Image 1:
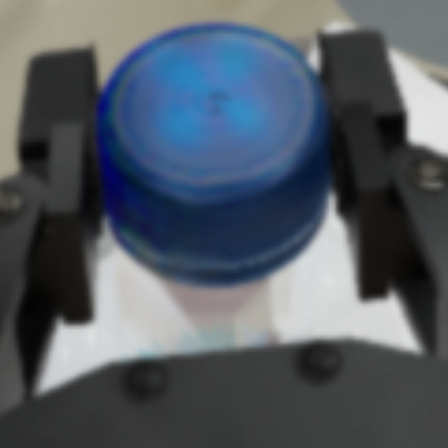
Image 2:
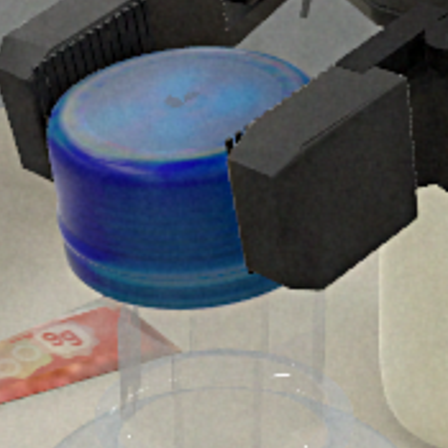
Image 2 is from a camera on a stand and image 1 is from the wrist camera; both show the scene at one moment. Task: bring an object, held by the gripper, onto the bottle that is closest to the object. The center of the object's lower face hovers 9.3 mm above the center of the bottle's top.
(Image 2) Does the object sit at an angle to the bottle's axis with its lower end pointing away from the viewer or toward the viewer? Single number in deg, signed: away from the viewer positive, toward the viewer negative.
5

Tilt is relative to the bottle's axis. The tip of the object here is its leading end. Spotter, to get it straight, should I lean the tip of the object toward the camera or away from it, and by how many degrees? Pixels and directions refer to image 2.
Toward the camera, 5°

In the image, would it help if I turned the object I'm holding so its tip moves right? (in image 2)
No

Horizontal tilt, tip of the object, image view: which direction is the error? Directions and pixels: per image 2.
Right

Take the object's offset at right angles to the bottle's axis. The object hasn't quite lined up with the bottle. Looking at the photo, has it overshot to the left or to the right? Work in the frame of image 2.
It has overshot to the left.
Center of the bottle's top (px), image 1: (204, 237)
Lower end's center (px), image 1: (216, 188)
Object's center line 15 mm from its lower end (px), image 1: (213, 112)
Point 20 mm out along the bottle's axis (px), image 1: (200, 156)
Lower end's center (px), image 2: (199, 236)
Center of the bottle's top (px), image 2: (222, 308)
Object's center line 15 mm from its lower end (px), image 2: (185, 119)
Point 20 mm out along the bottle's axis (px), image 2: (221, 151)
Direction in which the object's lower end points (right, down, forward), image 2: [0.09, 0.78, 0.62]
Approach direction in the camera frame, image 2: [0.01, 0.83, 0.55]
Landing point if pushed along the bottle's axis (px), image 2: (200, 307)
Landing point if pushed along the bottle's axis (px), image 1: (218, 225)

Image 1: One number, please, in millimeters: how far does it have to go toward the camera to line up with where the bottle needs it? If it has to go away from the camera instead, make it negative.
+2 mm
